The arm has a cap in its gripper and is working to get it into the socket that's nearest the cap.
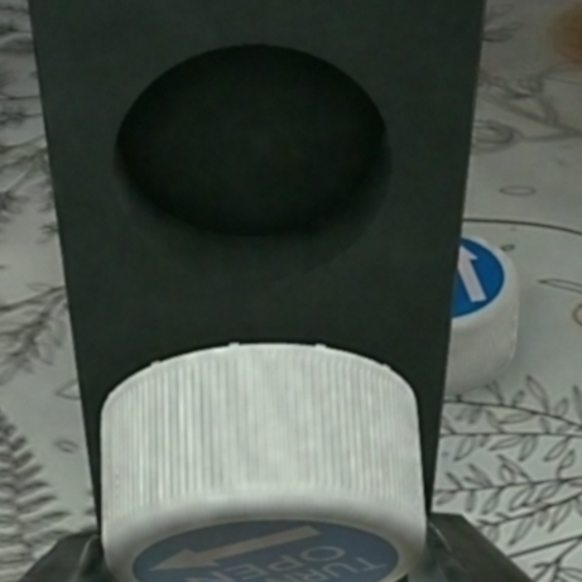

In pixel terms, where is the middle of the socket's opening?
(252, 171)

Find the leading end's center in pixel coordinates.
(258, 413)

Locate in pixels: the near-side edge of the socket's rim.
(246, 44)

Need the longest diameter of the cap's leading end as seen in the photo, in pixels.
313 px

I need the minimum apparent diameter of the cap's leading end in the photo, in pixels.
133 px

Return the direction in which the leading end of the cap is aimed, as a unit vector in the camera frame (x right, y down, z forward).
[-0.04, -0.92, 0.38]

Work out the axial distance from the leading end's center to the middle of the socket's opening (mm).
37 mm

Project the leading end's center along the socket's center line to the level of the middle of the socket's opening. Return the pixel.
(248, 192)

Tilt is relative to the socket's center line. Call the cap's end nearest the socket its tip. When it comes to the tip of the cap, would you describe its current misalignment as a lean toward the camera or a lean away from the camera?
Toward

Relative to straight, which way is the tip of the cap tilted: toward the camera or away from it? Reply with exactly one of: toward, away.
toward

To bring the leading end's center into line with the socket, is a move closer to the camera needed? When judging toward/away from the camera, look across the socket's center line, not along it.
yes

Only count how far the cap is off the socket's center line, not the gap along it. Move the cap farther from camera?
No

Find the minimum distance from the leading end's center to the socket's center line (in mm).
3 mm
